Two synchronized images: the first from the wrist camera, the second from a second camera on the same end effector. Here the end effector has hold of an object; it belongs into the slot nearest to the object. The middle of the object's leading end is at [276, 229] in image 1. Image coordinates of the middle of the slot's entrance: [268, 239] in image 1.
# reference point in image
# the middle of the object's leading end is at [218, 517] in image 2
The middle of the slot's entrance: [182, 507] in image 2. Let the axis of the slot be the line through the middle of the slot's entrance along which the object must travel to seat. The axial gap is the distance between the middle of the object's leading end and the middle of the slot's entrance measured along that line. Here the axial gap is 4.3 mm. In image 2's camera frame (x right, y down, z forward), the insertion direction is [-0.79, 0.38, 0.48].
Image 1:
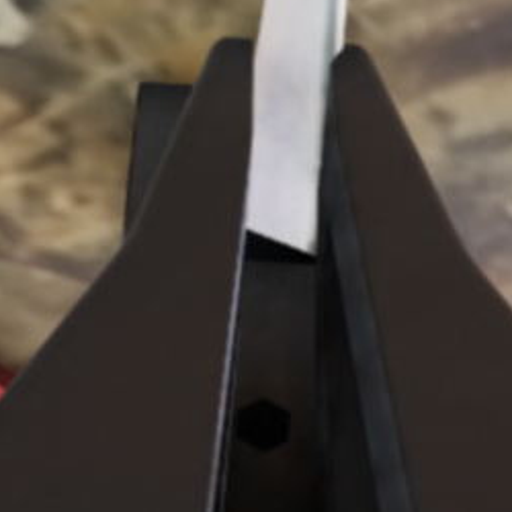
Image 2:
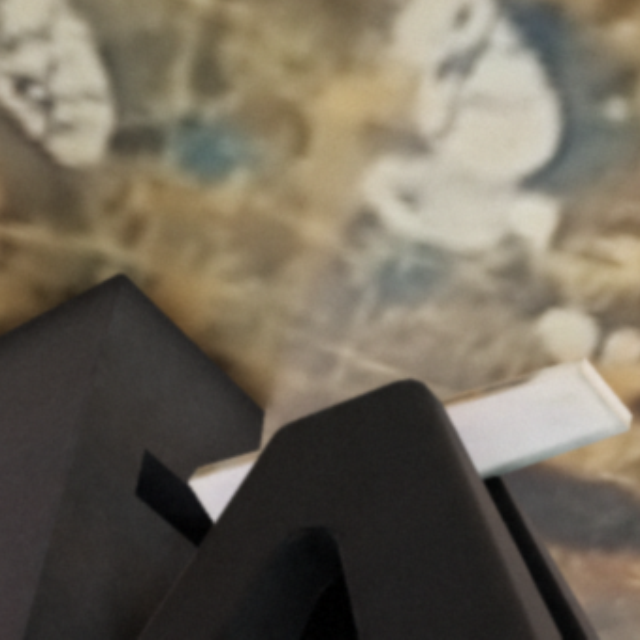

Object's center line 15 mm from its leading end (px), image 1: [289, 125]
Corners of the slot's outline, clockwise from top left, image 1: [206, 213], [332, 220], [332, 265], [204, 258]
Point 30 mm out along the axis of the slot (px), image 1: [288, 16]
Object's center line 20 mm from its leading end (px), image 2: [409, 455]
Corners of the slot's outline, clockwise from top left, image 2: [145, 448], [225, 519], [218, 565], [134, 494]
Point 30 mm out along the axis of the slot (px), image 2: [464, 398]
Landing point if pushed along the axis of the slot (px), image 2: [181, 530]
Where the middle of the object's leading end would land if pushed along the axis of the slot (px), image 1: [273, 259]

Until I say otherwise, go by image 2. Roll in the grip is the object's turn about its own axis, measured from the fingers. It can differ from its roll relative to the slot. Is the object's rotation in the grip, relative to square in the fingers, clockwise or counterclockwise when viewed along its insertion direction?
Clockwise

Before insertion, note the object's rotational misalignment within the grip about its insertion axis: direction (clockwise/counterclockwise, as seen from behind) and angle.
Clockwise, 23°

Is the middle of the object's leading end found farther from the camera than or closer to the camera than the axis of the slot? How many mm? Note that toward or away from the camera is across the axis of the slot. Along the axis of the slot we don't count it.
1 mm closer

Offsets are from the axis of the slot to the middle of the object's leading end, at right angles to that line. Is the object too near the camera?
Yes

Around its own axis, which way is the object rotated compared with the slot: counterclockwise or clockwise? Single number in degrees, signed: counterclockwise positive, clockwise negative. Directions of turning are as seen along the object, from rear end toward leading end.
-23

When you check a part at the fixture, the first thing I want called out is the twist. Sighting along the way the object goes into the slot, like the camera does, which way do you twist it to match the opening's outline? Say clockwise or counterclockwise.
counterclockwise

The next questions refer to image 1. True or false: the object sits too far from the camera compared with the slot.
False
